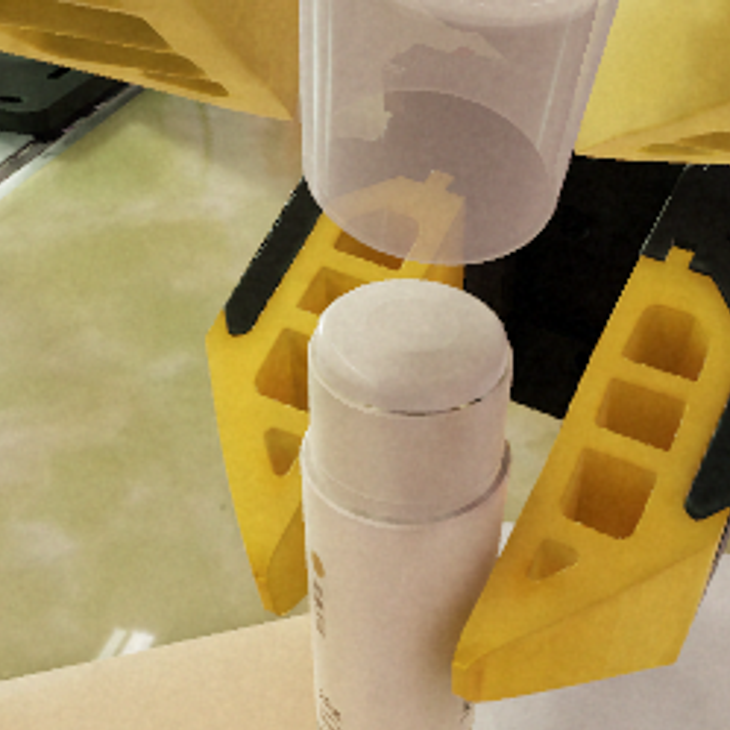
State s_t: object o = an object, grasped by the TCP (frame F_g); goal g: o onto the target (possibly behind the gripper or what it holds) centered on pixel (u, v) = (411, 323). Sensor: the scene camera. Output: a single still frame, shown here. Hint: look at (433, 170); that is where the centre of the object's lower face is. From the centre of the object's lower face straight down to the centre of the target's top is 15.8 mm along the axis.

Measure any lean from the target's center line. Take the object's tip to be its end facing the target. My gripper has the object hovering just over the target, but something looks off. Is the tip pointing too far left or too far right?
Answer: Too far left.

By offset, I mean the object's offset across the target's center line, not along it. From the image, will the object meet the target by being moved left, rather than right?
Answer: Yes

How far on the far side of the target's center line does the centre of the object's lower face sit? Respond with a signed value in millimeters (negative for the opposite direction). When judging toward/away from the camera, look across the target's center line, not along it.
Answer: 4.3

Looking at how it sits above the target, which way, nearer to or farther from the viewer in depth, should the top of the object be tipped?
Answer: Away from the viewer

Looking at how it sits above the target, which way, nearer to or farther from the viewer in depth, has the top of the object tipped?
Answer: Toward the viewer
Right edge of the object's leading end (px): (557, 185)
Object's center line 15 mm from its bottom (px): (452, 40)
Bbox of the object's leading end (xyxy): [302, 85, 557, 267]
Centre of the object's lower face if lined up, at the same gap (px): (414, 190)
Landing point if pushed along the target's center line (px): (429, 301)
